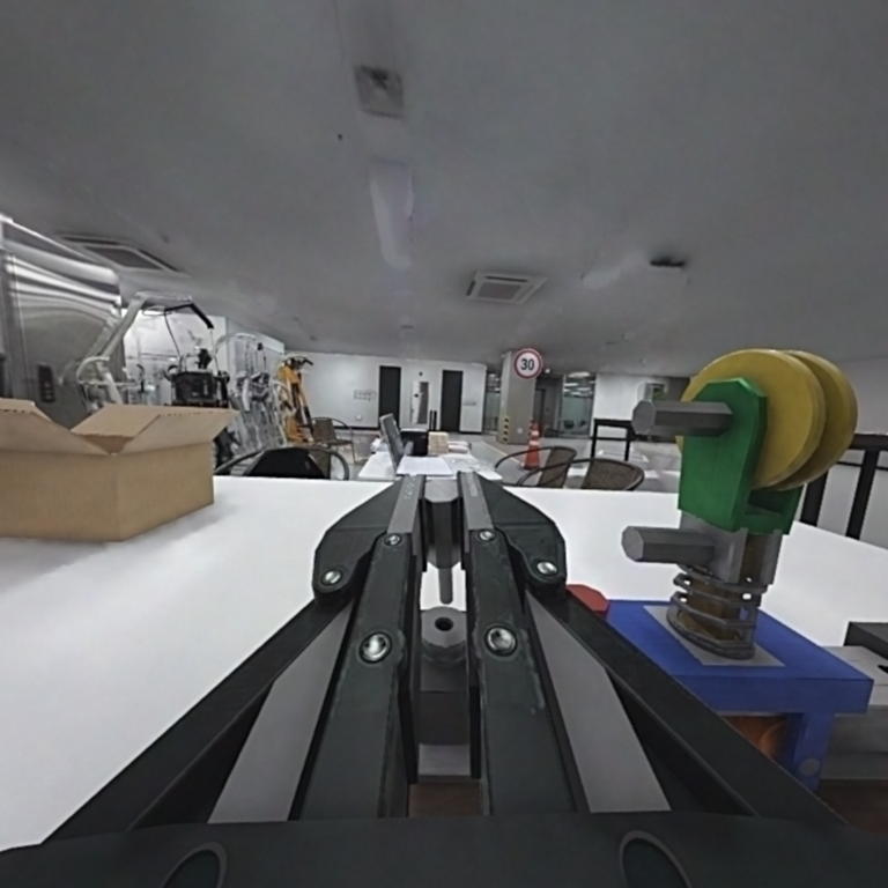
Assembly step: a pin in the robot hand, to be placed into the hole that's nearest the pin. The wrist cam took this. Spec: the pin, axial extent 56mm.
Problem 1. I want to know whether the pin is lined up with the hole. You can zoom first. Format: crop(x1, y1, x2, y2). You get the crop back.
crop(360, 530, 530, 700)
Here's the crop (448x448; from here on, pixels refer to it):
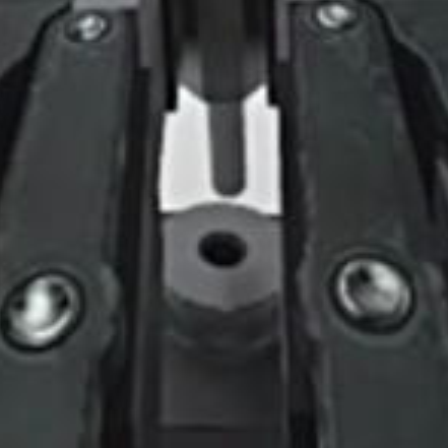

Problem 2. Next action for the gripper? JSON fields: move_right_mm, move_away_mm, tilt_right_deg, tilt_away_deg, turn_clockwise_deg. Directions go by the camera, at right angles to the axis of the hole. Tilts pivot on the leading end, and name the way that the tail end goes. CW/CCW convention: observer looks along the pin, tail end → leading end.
{"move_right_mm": -0.5, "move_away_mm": 2.7, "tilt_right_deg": 4, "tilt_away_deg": 18, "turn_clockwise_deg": 0}

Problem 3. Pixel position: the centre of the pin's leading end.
(229, 185)

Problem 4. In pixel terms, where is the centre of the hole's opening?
(222, 249)

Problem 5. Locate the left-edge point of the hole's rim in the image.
(200, 247)

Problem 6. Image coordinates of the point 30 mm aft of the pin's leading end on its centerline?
(222, 44)

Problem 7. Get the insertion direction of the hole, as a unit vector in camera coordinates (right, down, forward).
[-0.05, 0.99, 0.12]

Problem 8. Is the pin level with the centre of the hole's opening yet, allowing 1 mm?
No

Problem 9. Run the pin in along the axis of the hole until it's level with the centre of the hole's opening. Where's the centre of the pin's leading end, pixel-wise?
(225, 261)

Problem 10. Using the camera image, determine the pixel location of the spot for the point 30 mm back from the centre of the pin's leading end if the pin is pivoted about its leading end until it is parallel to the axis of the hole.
(239, 7)
